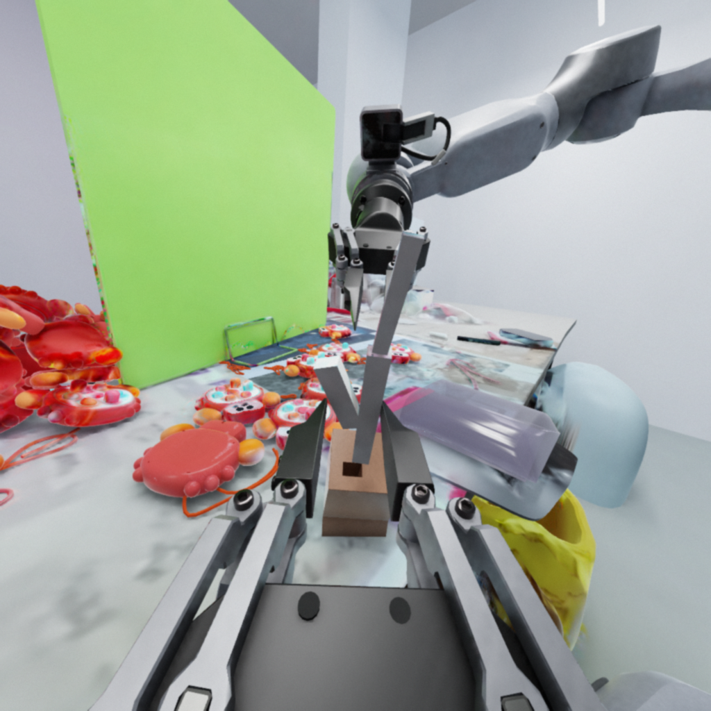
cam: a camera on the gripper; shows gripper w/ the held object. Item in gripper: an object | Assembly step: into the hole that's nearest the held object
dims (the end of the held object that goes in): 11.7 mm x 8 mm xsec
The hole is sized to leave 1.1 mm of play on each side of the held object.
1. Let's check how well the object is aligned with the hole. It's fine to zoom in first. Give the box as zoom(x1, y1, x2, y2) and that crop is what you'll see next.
zoom(310, 400, 410, 500)
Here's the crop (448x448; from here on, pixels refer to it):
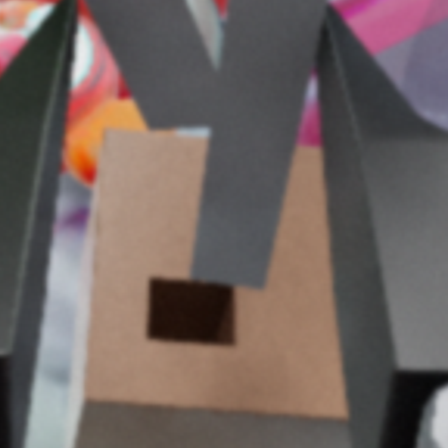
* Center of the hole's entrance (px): (191, 311)
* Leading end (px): (229, 259)
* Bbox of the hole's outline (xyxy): [146, 277, 235, 346]
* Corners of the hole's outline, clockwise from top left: (149, 277), (234, 284), (235, 346), (146, 339)
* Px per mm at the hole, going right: 6.4
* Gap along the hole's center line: 1.84 cm
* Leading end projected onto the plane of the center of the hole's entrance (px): (210, 318)
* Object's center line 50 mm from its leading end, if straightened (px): (296, 54)
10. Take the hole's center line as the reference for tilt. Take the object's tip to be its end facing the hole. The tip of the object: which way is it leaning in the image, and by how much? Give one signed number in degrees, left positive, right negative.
-3°
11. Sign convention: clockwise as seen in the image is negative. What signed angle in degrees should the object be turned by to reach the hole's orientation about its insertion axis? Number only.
6
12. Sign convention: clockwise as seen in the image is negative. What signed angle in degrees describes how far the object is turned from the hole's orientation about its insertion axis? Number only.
-6
